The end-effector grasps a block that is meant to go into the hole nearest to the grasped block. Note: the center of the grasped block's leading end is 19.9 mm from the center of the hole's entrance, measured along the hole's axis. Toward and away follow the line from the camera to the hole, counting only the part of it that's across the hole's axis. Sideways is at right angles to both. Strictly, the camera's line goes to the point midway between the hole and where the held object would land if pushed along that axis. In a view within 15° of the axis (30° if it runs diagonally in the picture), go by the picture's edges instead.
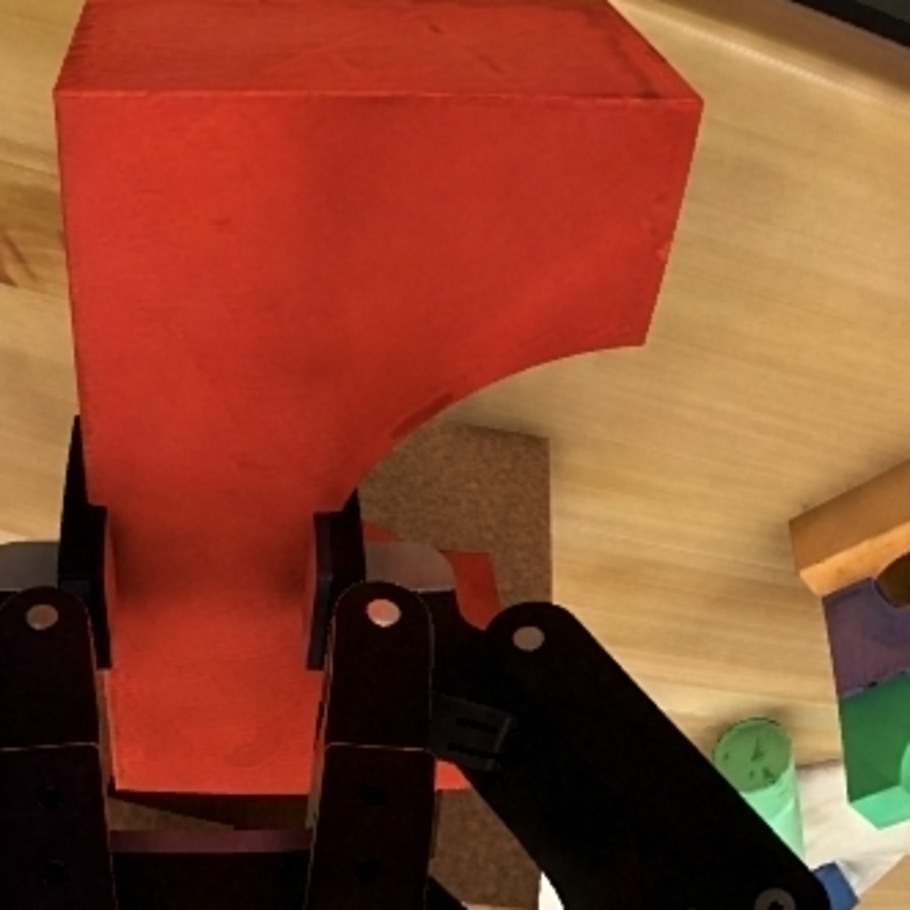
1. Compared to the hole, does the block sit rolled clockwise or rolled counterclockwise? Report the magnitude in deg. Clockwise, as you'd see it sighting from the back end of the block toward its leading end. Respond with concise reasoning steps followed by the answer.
Across its leading end, its midline runs from x=122, y=717 to x=468, y=716
Matched to the hole, that would run from x=127, y=693 to x=470, y=740
So it's rolled about 10° counterclockwise
So: 10 degrees counterclockwise

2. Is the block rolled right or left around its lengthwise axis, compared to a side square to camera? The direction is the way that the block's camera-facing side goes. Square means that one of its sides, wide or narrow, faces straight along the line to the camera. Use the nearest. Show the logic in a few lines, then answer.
Across its leading end, its midline runs from x=122, y=717 to x=468, y=716
Square to the camera, that would run from x=127, y=695 to x=470, y=738
So it's rolled about 9° right
So: Right

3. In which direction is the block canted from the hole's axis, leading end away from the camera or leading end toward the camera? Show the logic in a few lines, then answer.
Leading end at x=298, y=721
50 mm back along its center line: x=320, y=573
If it were straight, that would be at x=348, y=607
The difference has a component of 23.4 px away from the camera
At about 4.82 px/mm, that's 23.4 / 4.82 = 4.9 mm
Its back end leans asin(4.9 / 50) = 6° that way, so its leading end points toward the camera
So: Toward

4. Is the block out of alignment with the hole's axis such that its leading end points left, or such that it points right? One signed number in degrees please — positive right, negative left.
+8
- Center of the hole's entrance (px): x=281, y=756
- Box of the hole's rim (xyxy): [95, 650, 450, 860]
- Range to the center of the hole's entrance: 24.5 cm
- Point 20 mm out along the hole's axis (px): x=297, y=722
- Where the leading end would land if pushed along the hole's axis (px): x=282, y=755
